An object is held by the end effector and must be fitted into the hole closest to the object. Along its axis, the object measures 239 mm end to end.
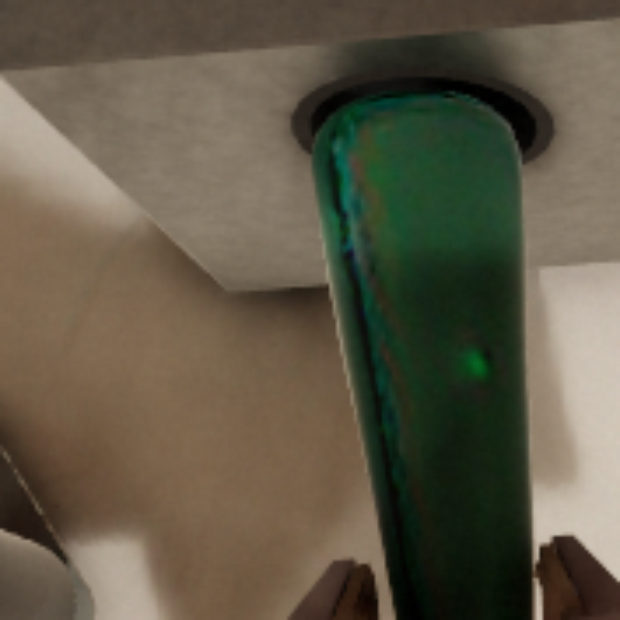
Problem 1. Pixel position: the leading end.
x=413, y=127

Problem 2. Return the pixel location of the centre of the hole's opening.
x=425, y=132

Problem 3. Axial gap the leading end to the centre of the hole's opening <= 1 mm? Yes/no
Yes

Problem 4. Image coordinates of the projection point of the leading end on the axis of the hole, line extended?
x=425, y=134

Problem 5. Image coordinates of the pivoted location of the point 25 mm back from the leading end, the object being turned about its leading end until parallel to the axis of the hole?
x=420, y=281

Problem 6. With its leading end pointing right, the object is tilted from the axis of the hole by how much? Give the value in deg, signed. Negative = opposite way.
-3
